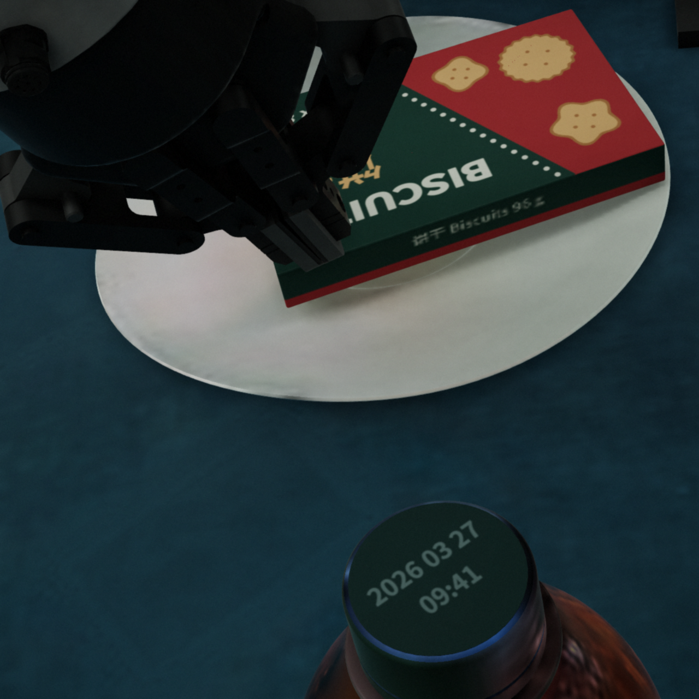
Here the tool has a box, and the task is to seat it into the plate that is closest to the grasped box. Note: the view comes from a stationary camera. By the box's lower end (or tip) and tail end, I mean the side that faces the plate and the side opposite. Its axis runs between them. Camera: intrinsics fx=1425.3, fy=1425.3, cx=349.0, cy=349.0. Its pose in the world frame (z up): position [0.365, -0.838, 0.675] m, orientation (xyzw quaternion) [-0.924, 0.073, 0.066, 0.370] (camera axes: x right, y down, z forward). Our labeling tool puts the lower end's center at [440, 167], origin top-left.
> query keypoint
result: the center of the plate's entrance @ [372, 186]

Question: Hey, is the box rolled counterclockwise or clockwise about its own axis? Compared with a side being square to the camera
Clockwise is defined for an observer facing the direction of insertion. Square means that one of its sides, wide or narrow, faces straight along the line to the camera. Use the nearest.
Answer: Counterclockwise
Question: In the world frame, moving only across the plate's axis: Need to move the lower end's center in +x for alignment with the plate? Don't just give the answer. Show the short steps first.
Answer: Move right ≈ -26.5 mm, along [1.00, 0.01, 0.00]
Move away from the camera ≈ 0.4 mm, along [-0.01, 1.00, 0.00]
x: -26.5 × 1.0 + 0.4 × -0.01 = -26.5 mm
So: No
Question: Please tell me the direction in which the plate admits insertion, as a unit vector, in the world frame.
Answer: [0.00, 0.00, -1.00]
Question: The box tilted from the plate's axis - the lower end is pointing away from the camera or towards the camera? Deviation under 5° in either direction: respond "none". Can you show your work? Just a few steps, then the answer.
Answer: If it were straight, the box would be seen about 50° from end-on
It's seen about 50° from end-on
Its tail end leans 50 - 50 = 0°
So: none
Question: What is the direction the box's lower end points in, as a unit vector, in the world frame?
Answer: [-0.01, 0.01, -1.00]
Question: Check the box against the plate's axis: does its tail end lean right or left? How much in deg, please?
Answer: 0°
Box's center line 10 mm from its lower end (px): [437, 146]
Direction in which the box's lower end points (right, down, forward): [0.17, 0.67, 0.73]
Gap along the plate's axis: 2.8 mm
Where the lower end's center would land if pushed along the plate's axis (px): [441, 173]
